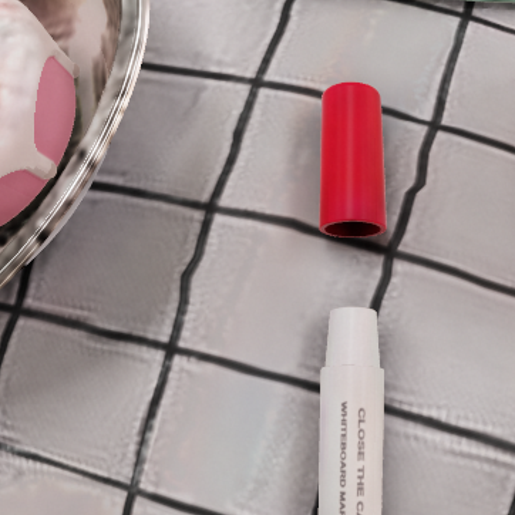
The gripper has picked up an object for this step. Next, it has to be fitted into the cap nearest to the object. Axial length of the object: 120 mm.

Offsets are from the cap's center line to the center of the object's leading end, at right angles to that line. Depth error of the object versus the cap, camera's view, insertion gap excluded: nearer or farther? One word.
farther
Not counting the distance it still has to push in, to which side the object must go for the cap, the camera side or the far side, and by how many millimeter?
To the camera side, 2.4 mm.
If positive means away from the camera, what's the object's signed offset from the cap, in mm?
+2.4 mm
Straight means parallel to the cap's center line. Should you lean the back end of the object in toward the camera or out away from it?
away
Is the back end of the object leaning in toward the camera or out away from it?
toward
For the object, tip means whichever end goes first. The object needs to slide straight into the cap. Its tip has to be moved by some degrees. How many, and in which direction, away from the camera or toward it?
4.5 degrees, toward the camera.
